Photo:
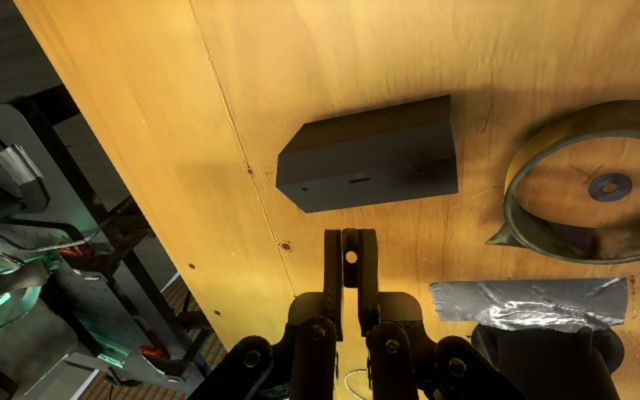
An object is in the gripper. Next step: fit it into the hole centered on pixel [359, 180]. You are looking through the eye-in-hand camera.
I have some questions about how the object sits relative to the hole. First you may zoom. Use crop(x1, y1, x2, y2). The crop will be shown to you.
crop(260, 110, 450, 300)
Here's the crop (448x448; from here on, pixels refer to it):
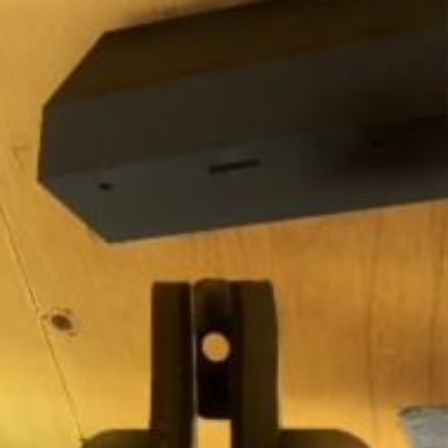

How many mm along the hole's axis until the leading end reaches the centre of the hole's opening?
31 mm

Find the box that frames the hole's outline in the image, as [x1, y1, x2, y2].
[205, 158, 261, 173]

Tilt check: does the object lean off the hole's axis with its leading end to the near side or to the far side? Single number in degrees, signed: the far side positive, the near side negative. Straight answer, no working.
0

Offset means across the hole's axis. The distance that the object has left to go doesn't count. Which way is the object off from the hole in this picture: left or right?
left

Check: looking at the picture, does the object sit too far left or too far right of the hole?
Too far left

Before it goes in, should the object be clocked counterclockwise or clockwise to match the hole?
counterclockwise

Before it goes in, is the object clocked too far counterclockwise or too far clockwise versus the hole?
clockwise

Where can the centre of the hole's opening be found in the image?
(233, 166)

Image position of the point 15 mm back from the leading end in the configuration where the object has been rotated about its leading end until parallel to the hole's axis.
(216, 358)

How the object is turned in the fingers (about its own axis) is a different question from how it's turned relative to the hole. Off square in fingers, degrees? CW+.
+10°

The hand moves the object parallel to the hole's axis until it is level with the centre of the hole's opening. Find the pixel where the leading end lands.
(212, 137)

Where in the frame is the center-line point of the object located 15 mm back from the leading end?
(215, 358)

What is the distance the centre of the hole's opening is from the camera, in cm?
17.5 cm

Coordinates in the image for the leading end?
(214, 279)

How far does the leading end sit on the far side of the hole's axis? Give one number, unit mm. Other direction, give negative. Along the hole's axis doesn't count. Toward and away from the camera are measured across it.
-13

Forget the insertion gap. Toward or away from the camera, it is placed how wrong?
Too much toward the camera
